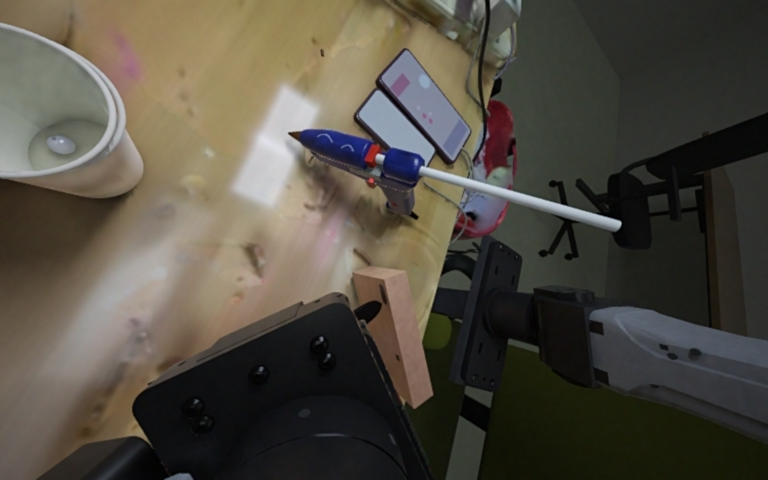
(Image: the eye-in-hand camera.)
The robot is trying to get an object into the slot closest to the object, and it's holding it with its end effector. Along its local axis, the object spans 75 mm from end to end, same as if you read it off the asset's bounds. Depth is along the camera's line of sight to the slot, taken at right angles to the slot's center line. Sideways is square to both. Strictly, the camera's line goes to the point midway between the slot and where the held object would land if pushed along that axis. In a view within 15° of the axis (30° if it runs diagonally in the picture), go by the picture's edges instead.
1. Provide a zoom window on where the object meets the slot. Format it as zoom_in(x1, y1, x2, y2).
zoom_in(320, 240, 420, 340)
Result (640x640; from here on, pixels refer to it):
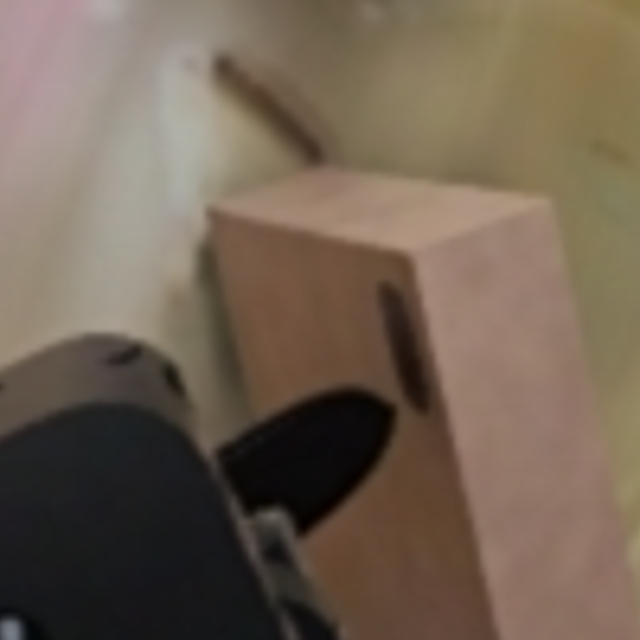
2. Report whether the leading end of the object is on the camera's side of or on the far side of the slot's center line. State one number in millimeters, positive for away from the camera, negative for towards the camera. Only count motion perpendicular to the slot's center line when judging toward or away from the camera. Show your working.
Leading end at (386, 406), slot at (403, 348)
Gap along the axis ≈ 6.6 mm
Pushed straight in, it lands at (428, 387)
Its miss has a component of 8.3 px towards the camera
Scale that way ≈ 3.28 px/mm
Offset = 8.3 / 3.28 = 2.5 mm
Answer: -2.5
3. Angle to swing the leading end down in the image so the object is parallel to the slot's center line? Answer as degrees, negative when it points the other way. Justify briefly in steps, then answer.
Leading end at (386, 406)
20 mm back along its center line: (261, 489)
If it were straight, that would be at (250, 465)
The difference has a component of 26.6 px down in the image
At about 8.36 px/mm, that's 26.6 / 8.36 = 3.2 mm
Its rear end leans asin(3.2 / 20) = 9° that way, so its leading end points up in the image
Answer: 9
